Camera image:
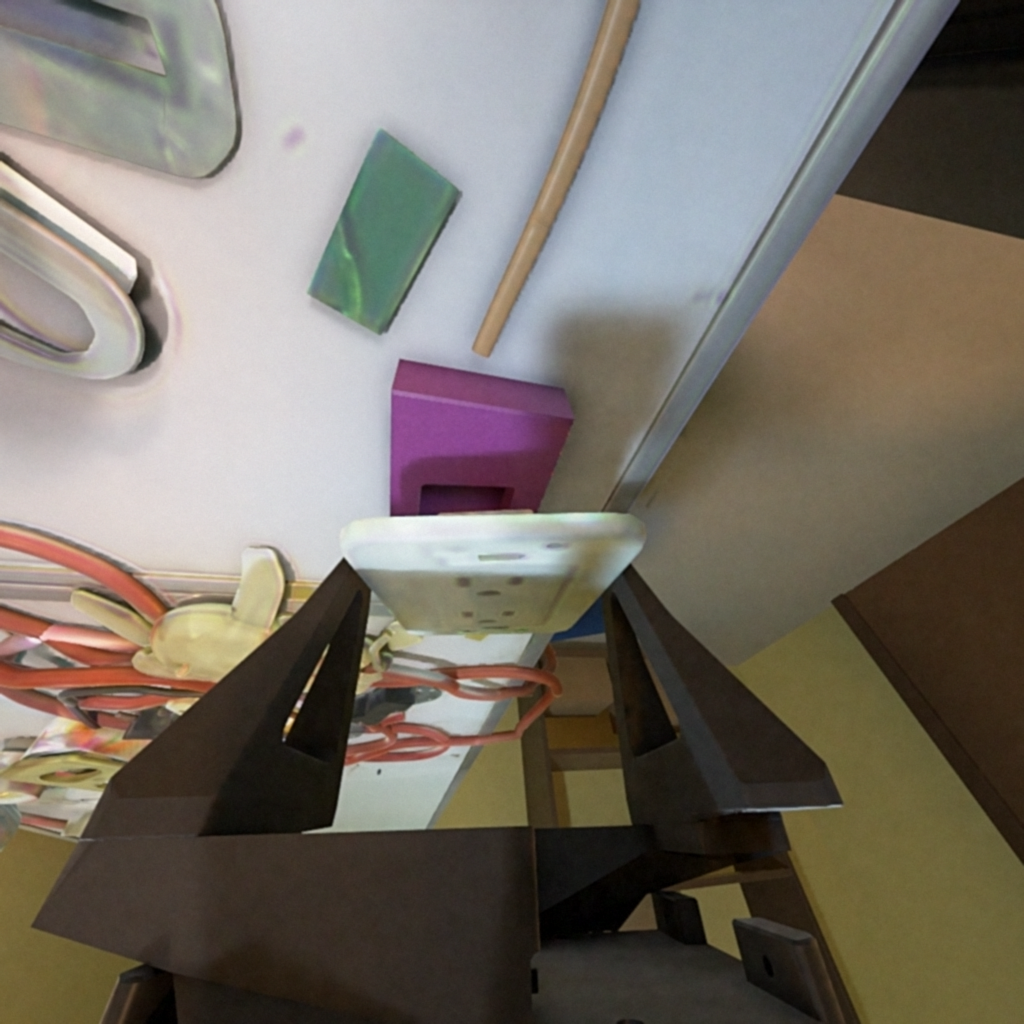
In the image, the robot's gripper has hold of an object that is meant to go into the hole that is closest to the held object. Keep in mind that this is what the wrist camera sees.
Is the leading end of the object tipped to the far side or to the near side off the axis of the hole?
Near side
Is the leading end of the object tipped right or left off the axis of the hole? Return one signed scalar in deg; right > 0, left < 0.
3
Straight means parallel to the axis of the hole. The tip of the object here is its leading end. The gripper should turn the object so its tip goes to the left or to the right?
So the tip goes to the left.
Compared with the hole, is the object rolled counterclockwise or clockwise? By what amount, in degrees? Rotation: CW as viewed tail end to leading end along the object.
11 degrees counterclockwise
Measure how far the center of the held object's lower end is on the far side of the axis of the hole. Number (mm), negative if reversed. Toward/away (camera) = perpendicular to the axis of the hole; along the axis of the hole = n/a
-6
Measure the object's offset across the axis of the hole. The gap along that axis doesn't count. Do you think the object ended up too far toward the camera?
Yes
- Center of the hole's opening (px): (457, 537)
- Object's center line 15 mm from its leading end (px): (484, 581)
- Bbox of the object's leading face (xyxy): [436, 508, 532, 572]
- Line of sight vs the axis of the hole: 50 degrees
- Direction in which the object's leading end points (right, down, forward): [0.00, -0.87, 0.49]
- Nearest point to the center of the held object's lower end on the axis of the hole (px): (457, 555)
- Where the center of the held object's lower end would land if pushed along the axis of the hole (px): (484, 527)
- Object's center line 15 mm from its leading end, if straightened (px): (486, 577)
